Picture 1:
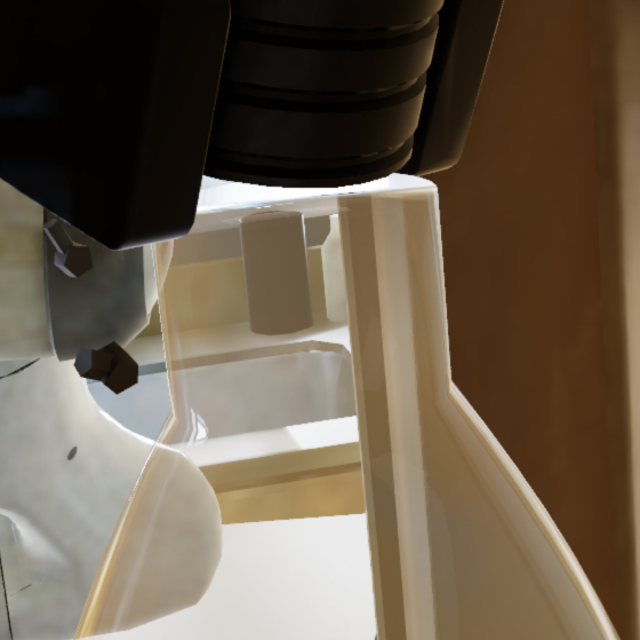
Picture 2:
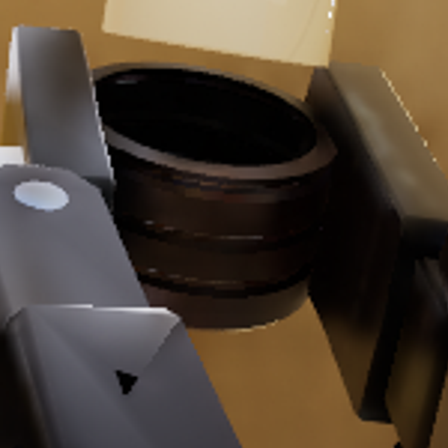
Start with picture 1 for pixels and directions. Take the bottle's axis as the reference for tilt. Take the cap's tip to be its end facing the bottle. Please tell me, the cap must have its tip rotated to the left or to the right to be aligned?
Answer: To the right.

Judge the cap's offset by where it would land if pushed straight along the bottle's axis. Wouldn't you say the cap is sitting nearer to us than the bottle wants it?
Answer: No

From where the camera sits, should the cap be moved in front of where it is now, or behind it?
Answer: in front

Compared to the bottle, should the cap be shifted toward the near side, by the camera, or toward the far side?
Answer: Toward the near side, 2.0 mm.

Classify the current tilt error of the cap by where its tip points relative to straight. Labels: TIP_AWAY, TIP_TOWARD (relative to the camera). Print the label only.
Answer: TIP_AWAY

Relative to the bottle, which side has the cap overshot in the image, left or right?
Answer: Left
